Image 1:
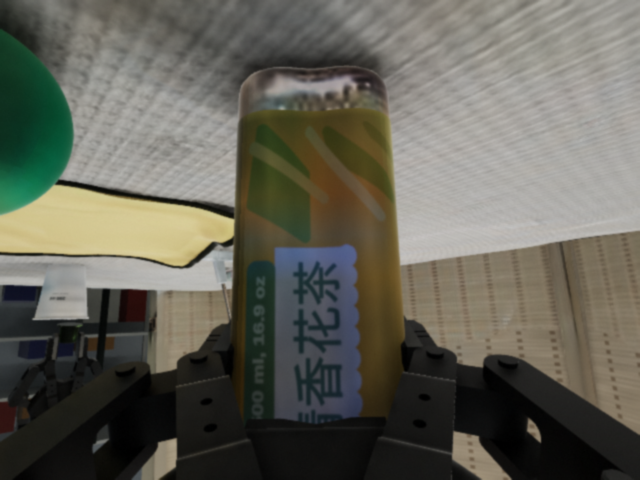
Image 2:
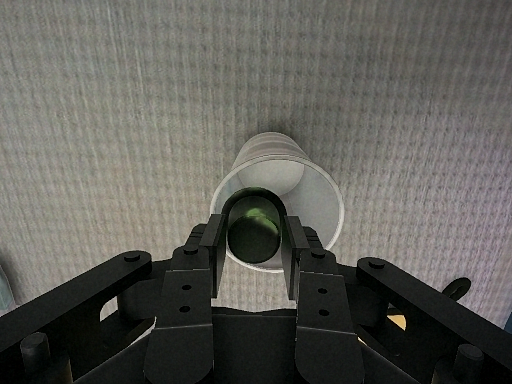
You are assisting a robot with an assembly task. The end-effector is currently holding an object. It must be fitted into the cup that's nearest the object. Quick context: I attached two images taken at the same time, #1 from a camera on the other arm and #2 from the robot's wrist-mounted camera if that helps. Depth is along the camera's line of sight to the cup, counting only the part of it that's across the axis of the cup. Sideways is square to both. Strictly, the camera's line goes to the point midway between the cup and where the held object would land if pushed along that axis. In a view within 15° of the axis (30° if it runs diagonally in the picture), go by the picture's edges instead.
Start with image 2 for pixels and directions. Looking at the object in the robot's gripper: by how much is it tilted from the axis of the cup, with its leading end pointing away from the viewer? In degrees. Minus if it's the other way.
10

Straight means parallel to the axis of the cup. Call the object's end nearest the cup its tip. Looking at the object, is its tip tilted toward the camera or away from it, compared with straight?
away

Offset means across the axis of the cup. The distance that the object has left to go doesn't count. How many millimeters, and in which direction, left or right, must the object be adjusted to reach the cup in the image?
12.0 mm, right

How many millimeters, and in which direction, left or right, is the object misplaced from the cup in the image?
12.0 mm, left

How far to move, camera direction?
6.1 mm away from the camera.

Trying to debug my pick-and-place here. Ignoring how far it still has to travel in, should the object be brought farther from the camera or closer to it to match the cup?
Farther
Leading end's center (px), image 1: (70, 324)
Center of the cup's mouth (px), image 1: (61, 318)
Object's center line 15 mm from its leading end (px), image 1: (68, 333)
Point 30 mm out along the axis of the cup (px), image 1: (59, 338)
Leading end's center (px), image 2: (254, 218)
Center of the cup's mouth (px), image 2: (276, 219)
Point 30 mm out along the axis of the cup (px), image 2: (281, 250)
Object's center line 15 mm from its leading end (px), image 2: (254, 229)
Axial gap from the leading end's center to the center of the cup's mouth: 8.4 mm
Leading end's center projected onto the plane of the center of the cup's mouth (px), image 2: (253, 211)
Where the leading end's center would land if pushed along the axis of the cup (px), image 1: (70, 318)

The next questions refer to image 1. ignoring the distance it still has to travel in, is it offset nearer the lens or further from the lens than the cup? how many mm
further from the lens, 6.6 mm
